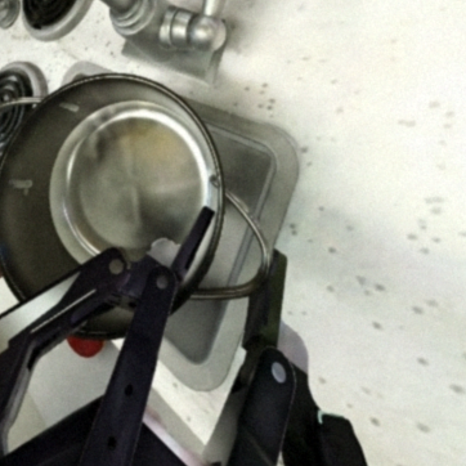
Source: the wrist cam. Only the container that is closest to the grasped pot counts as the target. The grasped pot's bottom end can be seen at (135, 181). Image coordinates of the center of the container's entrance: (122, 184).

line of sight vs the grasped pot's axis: 18°
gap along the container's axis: 25.6 mm
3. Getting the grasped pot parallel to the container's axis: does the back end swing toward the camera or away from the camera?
away
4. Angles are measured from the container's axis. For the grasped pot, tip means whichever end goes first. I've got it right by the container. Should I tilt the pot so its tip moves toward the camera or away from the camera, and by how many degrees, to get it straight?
Tip toward the camera, 18°
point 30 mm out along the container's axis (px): (98, 188)
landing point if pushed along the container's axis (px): (152, 178)
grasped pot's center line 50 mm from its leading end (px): (107, 186)
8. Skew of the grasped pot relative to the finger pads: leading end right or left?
left
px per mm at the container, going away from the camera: 0.9
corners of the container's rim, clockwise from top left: (75, 70), (283, 152), (201, 376), (24, 203)
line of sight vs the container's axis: 39°
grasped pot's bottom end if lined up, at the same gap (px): (102, 187)
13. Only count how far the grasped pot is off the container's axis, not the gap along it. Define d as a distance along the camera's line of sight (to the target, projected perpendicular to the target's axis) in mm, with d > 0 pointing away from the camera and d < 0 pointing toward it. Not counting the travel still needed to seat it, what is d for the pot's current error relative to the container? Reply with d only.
-32.6
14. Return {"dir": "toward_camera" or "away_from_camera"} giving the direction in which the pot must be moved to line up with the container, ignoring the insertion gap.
{"dir": "away_from_camera"}
